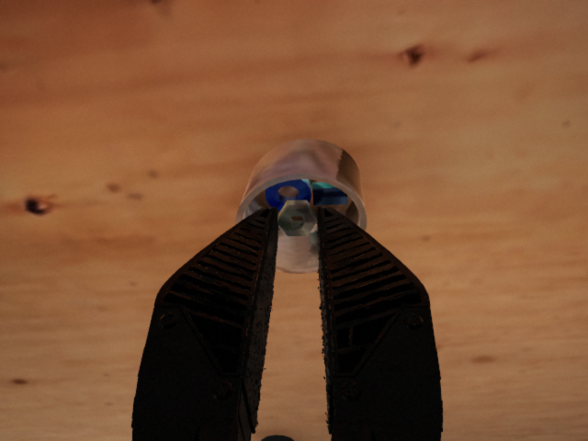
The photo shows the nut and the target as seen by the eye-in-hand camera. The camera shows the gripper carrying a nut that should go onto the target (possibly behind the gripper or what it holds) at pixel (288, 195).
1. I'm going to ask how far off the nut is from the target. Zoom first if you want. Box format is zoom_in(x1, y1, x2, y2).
zoom_in(230, 120, 360, 250)
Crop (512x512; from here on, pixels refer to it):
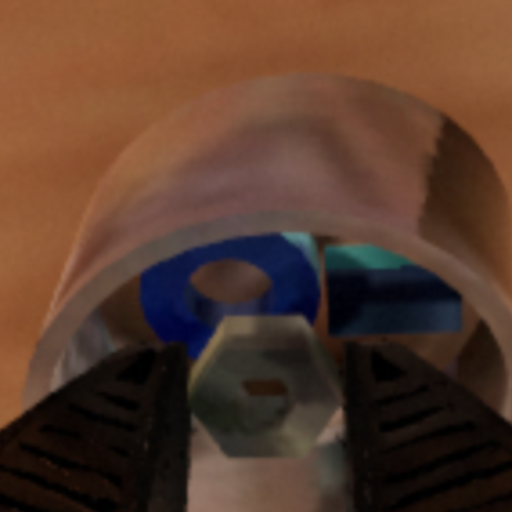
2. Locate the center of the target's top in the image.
[230, 296]
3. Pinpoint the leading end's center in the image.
[266, 370]
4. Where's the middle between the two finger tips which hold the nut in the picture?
[266, 370]
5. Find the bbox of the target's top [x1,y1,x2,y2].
[139, 222, 320, 366]
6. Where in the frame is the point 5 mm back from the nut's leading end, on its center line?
[264, 404]
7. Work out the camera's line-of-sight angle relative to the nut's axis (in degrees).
35.0°
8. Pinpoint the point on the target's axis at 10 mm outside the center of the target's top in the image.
[227, 370]
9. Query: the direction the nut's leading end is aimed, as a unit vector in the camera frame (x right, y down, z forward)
[0.04, -0.58, 0.81]
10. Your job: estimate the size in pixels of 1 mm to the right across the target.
11.4
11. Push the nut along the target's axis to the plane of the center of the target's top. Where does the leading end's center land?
[266, 319]
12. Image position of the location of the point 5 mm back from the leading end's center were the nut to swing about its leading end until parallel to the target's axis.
[265, 408]
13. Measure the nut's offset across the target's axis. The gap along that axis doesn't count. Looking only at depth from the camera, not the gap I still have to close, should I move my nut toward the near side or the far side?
Toward the near side.
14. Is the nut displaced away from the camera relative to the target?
Yes
